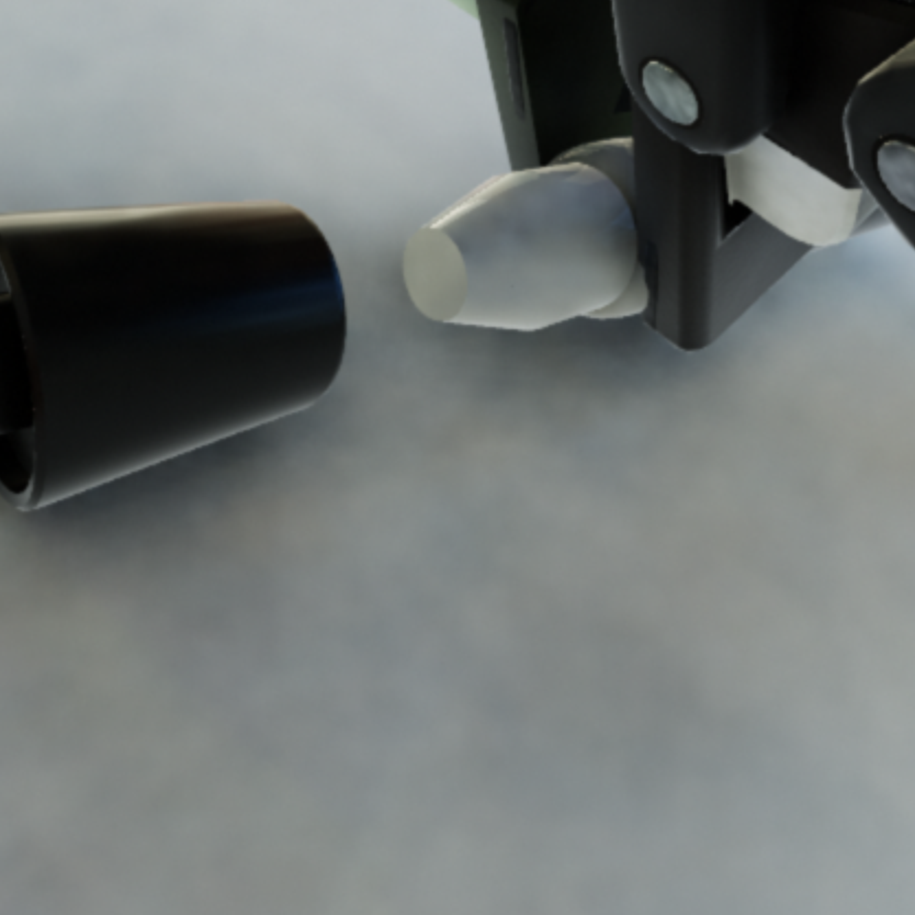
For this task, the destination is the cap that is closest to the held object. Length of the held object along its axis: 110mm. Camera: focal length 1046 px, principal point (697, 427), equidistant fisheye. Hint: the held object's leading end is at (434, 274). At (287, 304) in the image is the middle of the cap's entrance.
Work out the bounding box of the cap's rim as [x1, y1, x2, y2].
[238, 207, 344, 400]
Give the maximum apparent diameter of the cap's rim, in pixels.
195 px
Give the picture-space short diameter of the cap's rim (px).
102 px
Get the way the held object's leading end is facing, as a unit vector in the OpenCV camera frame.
[-0.55, 0.30, -0.78]
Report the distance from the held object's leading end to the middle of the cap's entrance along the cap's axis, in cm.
1.45 cm
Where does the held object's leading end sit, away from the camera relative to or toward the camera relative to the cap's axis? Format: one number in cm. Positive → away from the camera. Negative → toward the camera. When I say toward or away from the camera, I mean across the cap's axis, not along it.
-0.03
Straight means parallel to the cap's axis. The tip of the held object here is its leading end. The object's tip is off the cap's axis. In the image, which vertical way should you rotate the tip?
Up
